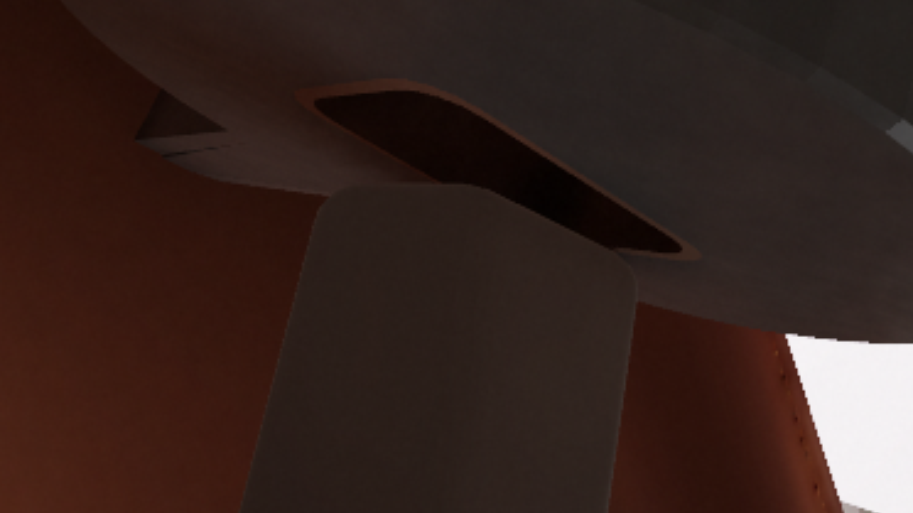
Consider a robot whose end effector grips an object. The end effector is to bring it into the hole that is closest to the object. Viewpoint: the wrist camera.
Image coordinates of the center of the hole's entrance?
(498,179)
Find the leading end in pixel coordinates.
(493,217)
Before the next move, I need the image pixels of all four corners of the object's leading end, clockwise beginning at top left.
(322,173), (480,173), (644,256), (502,248)
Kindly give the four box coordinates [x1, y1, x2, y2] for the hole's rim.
[294, 86, 703, 258]
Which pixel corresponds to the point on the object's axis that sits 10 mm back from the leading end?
(471,330)
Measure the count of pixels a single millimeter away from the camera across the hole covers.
2.8
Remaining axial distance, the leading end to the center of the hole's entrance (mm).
2 mm
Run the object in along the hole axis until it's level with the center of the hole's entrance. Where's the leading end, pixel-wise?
(501,197)
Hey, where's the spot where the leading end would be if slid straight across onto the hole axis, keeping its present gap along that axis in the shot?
(490,201)
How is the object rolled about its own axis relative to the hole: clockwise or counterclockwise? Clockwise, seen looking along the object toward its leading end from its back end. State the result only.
Clockwise
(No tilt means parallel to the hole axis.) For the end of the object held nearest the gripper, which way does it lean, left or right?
right
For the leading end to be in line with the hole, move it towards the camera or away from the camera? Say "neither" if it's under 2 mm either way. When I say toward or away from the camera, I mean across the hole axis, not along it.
Towards
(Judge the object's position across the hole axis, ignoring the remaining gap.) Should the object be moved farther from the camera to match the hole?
No
